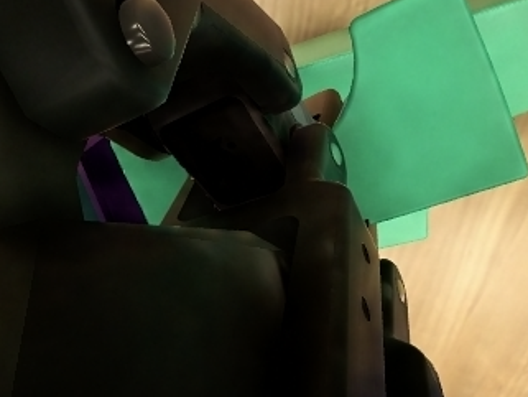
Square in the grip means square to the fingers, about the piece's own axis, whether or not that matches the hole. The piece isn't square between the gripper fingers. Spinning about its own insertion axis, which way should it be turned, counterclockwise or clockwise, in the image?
counterclockwise

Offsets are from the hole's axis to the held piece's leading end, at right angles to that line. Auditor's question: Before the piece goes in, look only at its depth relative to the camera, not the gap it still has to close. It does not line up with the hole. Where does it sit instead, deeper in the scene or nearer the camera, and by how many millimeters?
Nearer the camera, 7.6 mm

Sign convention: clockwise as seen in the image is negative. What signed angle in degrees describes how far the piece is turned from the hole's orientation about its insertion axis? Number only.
-8

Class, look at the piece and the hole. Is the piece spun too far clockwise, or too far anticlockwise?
clockwise

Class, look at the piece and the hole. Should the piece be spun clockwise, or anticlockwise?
anticlockwise

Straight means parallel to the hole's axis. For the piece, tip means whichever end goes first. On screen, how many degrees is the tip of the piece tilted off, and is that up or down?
10°, down

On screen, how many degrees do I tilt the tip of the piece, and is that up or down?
10°, up

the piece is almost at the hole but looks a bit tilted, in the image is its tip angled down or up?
its tip is angled down.
